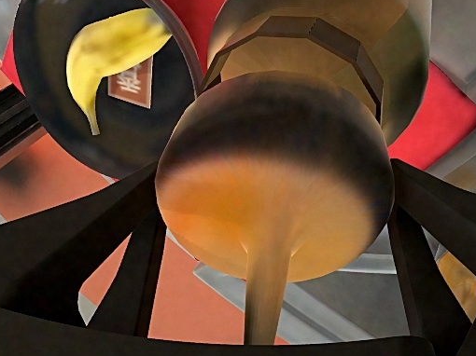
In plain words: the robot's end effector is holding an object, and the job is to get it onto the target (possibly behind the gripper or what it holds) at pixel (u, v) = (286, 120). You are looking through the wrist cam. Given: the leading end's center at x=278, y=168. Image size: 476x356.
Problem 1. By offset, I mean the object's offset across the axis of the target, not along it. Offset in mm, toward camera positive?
-9.5 mm

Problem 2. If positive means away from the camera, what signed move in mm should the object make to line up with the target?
-9.5 mm

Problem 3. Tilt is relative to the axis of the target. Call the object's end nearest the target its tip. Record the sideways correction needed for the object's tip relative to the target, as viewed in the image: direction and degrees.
Right, 14°

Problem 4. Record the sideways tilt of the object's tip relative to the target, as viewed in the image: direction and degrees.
Left, 14°
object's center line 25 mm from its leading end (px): x=278, y=230
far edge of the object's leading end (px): x=245, y=239
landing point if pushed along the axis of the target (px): x=287, y=149
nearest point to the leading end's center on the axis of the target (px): x=277, y=138
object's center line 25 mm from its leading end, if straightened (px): x=251, y=227
